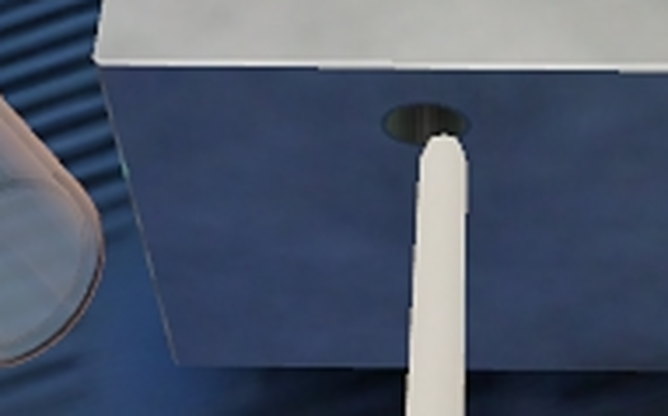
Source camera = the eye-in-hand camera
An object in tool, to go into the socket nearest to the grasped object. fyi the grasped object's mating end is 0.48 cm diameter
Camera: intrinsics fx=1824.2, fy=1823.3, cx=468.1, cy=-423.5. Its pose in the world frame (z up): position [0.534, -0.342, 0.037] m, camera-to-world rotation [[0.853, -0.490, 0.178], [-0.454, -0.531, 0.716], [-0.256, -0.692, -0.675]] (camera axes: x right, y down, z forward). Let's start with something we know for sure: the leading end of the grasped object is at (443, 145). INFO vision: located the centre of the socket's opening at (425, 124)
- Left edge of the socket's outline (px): (386, 123)
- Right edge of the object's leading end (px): (464, 145)
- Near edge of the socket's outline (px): (426, 104)
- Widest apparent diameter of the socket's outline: 78 px
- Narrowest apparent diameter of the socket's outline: 39 px
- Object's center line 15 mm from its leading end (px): (439, 282)
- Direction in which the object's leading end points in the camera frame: [0.02, -0.62, 0.79]
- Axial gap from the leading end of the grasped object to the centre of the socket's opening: 5.1 mm
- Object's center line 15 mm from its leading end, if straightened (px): (440, 290)
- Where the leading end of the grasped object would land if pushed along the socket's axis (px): (444, 99)

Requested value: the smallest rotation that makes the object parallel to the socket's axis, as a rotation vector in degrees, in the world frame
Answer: [6, -3, -1]

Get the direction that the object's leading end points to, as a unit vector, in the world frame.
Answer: [0.46, 0.88, -0.11]

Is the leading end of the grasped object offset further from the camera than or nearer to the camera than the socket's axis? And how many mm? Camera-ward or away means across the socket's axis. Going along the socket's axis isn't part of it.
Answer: 5.3 mm nearer

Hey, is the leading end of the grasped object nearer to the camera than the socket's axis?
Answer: Yes

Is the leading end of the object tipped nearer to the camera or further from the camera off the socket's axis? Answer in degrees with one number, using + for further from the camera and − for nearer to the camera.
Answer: 6

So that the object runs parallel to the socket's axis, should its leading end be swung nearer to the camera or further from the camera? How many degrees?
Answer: 6° nearer

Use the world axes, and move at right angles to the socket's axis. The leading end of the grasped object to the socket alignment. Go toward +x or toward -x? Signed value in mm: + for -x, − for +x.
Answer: 2.9

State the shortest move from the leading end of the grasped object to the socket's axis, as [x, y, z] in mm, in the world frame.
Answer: [-2.9, 1.6, -4.5]

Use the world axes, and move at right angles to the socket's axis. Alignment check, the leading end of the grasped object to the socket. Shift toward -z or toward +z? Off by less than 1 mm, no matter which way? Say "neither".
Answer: -z

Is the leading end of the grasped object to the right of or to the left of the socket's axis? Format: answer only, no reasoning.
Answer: Right

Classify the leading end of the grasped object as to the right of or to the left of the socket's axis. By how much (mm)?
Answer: 1.9 mm right
